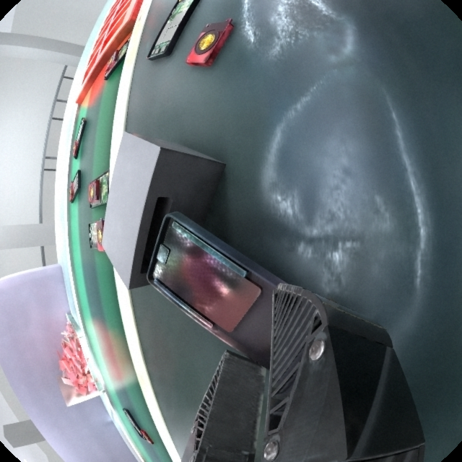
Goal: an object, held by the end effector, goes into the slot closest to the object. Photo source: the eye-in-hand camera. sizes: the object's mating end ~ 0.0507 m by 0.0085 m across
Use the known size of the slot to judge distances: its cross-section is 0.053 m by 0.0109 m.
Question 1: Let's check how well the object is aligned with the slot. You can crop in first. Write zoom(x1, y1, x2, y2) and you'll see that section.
zoom(110, 170, 330, 390)
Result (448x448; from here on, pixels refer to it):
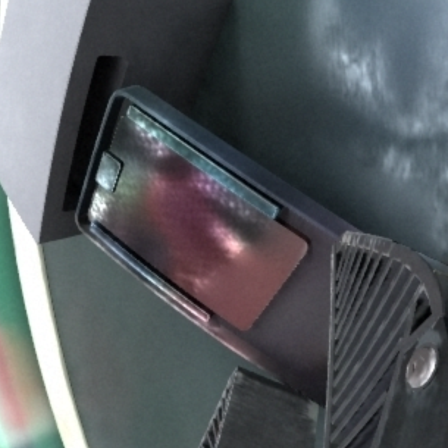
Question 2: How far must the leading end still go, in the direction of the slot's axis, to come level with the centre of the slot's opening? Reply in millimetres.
7 mm
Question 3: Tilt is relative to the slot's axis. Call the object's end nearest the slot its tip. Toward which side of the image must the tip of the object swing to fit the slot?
Right
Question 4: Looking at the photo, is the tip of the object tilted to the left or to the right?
To the left.
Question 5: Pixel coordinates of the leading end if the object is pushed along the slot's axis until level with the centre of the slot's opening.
(87, 144)
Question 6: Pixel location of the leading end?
(98, 157)
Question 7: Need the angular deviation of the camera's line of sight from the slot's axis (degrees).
45
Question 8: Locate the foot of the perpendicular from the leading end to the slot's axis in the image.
(103, 152)
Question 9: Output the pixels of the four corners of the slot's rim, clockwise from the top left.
(97, 55), (130, 57), (89, 206), (61, 212)
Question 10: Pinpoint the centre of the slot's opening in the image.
(91, 139)
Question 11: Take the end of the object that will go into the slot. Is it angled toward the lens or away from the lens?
Toward the lens
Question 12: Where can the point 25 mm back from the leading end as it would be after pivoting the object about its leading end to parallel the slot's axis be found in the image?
(149, 211)
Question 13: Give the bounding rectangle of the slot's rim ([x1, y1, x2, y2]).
[61, 55, 130, 212]
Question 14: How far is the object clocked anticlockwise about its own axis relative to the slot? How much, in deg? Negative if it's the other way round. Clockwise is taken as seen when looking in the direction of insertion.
2
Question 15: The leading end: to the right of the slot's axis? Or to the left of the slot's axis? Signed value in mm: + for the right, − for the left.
-2
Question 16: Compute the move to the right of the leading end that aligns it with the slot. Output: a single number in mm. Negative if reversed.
2
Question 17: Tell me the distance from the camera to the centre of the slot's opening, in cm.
13.1 cm
